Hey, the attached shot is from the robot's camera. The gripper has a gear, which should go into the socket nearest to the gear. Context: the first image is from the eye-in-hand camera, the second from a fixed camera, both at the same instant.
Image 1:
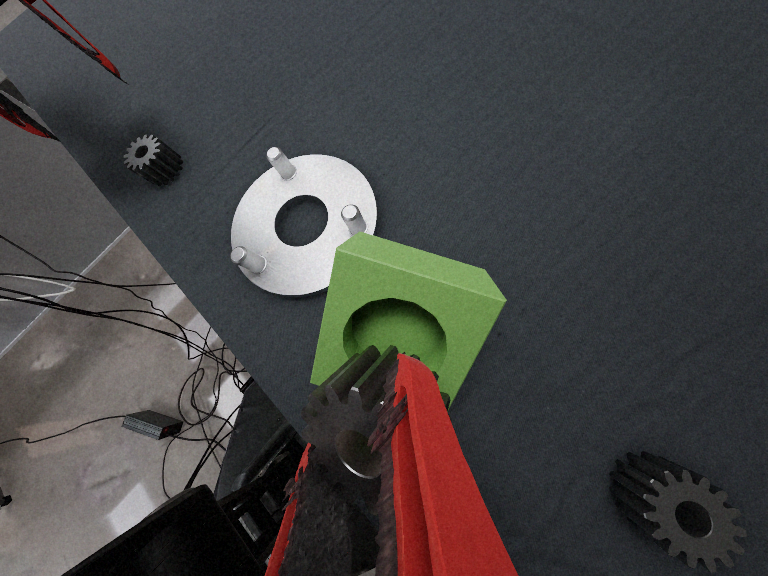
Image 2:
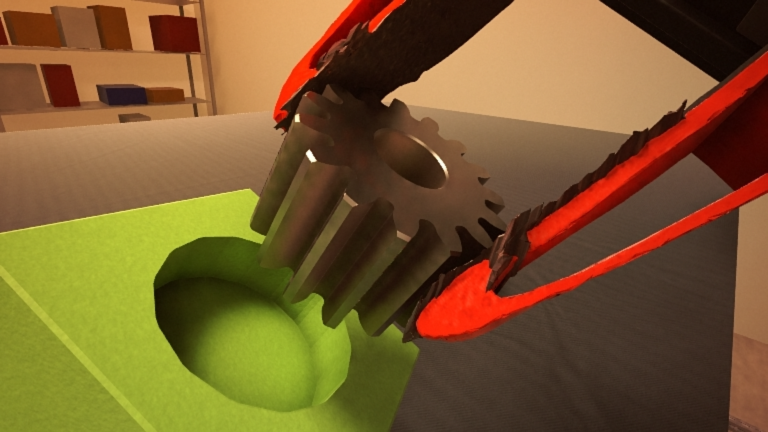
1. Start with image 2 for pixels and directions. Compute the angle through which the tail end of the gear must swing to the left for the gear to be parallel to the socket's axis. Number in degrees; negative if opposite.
-4

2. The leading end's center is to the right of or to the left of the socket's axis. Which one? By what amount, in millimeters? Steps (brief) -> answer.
Leading end at (349,245), socket at (266,310)
Gap along the axis ≈ 23.9 mm
Pushed straight in, it lands at (290,315)
Its miss has a component of 21.9 px to the right
Scale that way ≈ 4.34 px/mm
Offset = 21.9 / 4.34 = 5.0 mm
Answer: 5.0 mm right

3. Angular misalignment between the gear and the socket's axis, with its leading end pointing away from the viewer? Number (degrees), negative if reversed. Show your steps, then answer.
If it were straight, the gear would be seen about 65° from end-on
It's seen about 48° from end-on
Its tail end leans 65 - 48 = 17° toward the viewer, so its leading end points away from the viewer
Answer: 17

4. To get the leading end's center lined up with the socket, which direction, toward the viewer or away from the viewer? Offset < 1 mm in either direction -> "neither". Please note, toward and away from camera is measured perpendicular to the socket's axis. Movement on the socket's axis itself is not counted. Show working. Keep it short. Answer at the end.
Image 2: leading end at (349,245), socket at (266,310)
Image 1: leading end at (393,397), socket at (393,345)
Let g be the gap along the axis, d the offset away from image 2's camera, and s the offset to the right in image 2
s ≈ 5.0 mm
In image 2 it looks 20.6 mm out along the axis: 0.77 g + 0.64 d - 0.02 s = 20.6
In image 1 it looks 3.8 mm across the axis (right is positive): 1.0 d + 0.04 s = 3.8
Solving: g = 23.9 mm, d = 3.6 mm
Answer: toward

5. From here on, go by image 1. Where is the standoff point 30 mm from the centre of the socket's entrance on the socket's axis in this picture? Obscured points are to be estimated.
(383,397)

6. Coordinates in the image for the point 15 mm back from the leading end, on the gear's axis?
(375,426)

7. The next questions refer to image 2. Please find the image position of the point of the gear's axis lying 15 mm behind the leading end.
(383,197)

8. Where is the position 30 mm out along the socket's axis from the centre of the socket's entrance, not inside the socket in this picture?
(343,214)

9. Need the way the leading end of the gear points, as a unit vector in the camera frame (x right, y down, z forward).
[-0.48, 0.65, 0.59]

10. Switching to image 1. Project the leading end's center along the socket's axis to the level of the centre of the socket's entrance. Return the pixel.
(399,356)
